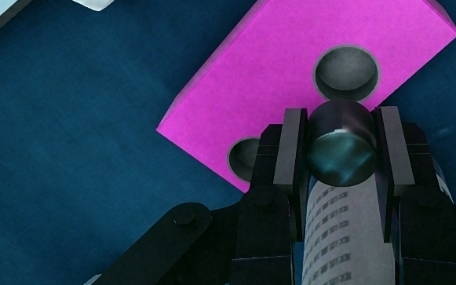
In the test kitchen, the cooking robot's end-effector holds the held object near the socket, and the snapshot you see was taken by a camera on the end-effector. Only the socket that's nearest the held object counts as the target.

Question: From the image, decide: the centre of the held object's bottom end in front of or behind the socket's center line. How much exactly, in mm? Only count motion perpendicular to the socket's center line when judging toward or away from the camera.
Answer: 7 mm behind

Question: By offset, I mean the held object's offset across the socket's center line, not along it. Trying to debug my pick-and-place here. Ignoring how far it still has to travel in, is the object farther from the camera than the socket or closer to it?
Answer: Farther

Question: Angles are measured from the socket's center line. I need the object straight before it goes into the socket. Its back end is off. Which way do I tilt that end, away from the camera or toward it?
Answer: Toward the camera.

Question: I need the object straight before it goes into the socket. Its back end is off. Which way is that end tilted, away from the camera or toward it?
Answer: Away from the camera.
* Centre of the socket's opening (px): (346, 75)
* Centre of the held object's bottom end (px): (340, 126)
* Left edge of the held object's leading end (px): (307, 127)
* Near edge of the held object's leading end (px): (339, 98)
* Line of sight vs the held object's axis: 36°
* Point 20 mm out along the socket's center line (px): (347, 101)
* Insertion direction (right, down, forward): [0.10, -0.49, 0.87]
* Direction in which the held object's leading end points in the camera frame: [0.09, -0.55, 0.83]
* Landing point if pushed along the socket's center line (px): (339, 93)
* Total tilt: 4°
